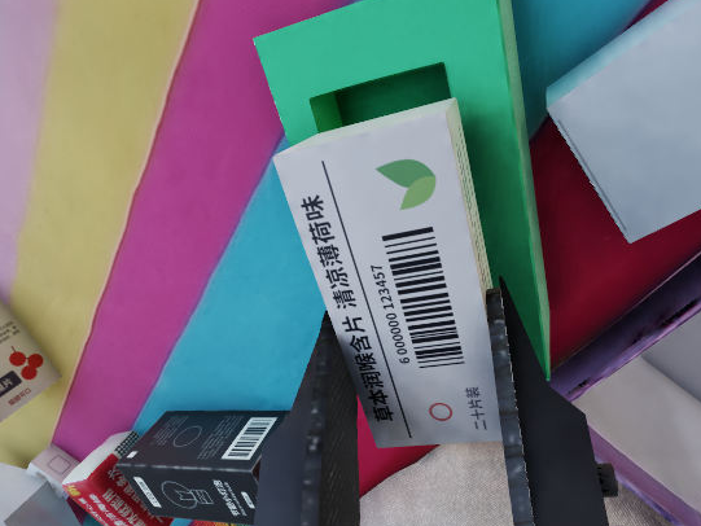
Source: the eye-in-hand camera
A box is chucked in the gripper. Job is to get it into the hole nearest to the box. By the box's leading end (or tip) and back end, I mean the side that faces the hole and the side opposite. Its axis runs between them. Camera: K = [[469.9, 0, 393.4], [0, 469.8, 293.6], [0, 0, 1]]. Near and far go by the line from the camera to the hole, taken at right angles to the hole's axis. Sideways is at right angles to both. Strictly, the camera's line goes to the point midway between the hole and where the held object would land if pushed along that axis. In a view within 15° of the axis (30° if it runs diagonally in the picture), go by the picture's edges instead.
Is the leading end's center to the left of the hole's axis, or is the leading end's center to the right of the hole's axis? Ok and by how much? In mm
Right, 7 mm
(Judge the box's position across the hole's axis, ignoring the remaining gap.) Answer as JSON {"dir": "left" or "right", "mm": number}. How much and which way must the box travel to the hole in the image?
{"dir": "left", "mm": 7}
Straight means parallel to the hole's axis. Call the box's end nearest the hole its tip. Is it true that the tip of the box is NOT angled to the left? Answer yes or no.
no
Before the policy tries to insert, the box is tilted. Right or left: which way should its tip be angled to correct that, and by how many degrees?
Right, 3 degrees
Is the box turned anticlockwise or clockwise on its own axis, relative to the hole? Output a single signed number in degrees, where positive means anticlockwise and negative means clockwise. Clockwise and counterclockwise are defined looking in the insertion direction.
1
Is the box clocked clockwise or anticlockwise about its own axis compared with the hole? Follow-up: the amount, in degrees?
Anticlockwise, 1°
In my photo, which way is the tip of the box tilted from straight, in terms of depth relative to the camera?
Away from the camera
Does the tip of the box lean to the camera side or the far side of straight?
It leans to the far side, by 5°.
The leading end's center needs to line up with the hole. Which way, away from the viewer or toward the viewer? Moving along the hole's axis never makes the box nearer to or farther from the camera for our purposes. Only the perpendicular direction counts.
Toward
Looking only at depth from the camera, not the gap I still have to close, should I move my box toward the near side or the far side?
Toward the near side.
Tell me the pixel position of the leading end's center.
(421, 263)
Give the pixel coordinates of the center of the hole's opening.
(409, 230)
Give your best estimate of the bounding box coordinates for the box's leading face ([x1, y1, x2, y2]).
[316, 96, 509, 383]
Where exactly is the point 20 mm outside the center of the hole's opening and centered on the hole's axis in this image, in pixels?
(388, 263)
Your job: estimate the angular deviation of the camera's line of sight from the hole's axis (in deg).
27°
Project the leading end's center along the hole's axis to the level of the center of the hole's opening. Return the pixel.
(426, 252)
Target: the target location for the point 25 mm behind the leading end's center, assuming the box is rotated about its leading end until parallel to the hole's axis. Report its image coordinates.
(395, 315)
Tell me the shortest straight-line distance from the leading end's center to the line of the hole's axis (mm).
8 mm
